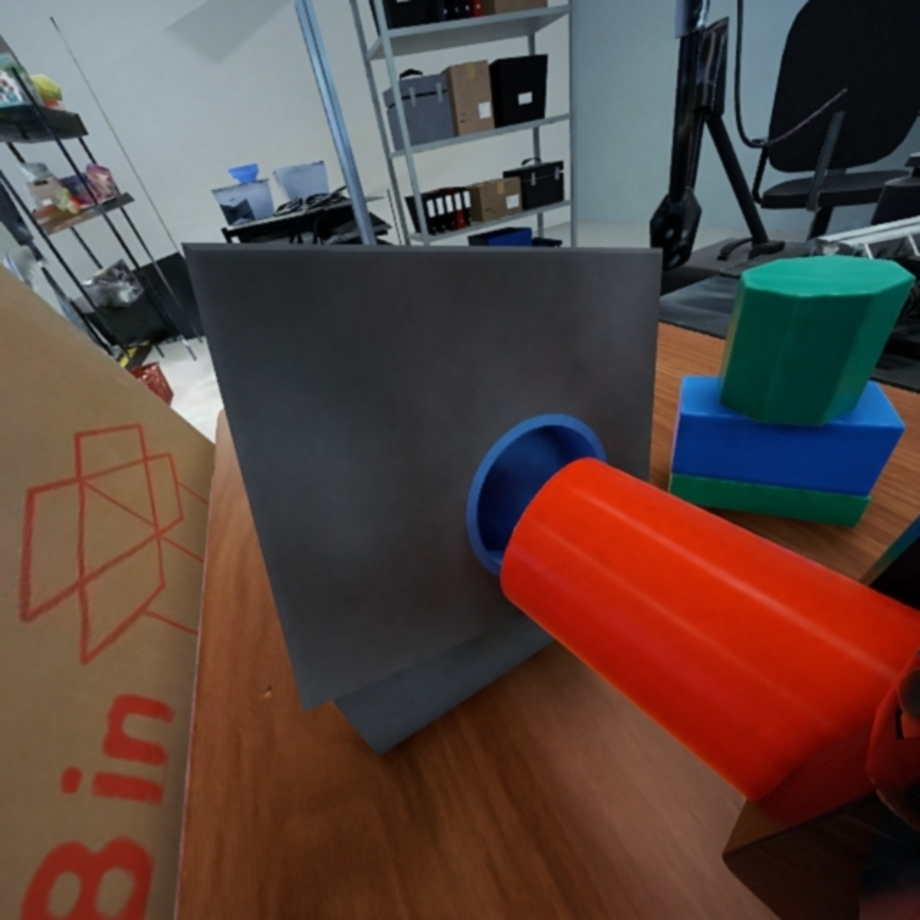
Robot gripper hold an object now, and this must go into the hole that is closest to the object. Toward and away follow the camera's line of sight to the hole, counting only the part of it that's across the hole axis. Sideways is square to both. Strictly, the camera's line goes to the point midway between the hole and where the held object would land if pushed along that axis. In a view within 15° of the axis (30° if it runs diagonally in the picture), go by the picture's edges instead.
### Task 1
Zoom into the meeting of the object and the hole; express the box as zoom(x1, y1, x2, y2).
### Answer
zoom(220, 320, 790, 890)
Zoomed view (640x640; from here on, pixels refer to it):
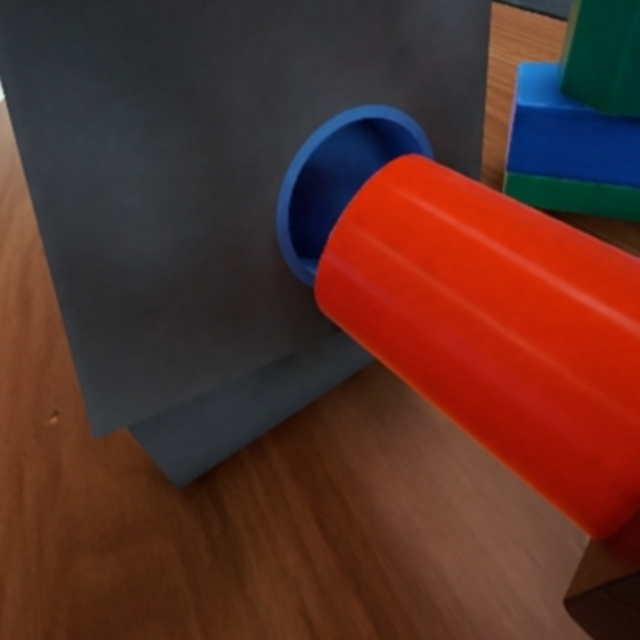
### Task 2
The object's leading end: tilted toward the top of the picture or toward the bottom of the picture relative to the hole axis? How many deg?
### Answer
up, 3°
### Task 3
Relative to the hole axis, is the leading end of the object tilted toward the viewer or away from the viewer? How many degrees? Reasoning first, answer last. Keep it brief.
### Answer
If it were straight, the object would be seen about 47° from end-on
It's seen about 69° from end-on
Its rear end leans 69 - 47 = 22° away from the viewer, so its leading end points toward the viewer
So: toward, 22°
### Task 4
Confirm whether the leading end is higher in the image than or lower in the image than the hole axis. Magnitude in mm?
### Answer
lower, 4.0 mm
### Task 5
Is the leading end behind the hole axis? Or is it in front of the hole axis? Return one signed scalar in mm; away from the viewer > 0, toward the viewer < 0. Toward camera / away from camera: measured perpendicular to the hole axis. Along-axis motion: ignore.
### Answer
-1.4
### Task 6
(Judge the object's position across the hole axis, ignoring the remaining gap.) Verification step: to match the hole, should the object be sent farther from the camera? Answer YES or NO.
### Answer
YES
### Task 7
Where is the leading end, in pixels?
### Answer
(374, 235)
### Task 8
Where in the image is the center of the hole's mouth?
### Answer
(363, 202)
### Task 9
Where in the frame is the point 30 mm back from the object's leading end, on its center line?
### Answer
(572, 361)
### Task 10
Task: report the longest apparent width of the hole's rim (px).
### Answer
173 px
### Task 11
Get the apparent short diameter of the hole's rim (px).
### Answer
129 px
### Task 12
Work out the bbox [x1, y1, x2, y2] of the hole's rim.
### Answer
[288, 118, 427, 282]
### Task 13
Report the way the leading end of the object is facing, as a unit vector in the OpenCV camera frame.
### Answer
[-0.68, -0.42, 0.61]
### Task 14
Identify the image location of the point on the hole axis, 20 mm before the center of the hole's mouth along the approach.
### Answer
(453, 248)
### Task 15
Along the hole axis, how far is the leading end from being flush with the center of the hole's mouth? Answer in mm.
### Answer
7.2 mm
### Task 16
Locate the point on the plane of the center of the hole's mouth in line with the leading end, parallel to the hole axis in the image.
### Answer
(347, 219)
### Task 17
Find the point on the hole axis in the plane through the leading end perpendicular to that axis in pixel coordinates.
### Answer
(391, 216)
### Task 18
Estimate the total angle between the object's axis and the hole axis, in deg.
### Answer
22°
